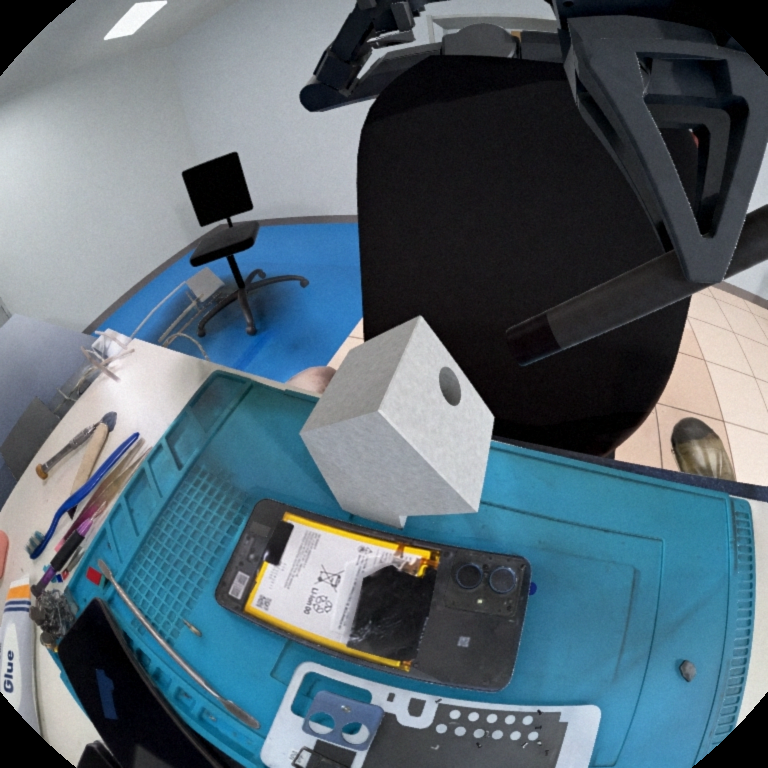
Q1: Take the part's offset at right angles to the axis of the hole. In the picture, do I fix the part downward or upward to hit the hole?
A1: Fix it downward in the picture.

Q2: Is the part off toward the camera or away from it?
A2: away

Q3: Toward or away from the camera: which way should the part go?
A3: Toward the camera

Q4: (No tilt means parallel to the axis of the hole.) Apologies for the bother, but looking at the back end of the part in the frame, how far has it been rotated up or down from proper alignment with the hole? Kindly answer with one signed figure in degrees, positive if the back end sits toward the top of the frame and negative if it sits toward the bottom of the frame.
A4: +4°

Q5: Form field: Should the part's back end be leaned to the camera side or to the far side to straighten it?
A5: The back end should be leaned 2° to the far side.

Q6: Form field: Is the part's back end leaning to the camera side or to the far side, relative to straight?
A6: The back end leans 2° to the camera side.
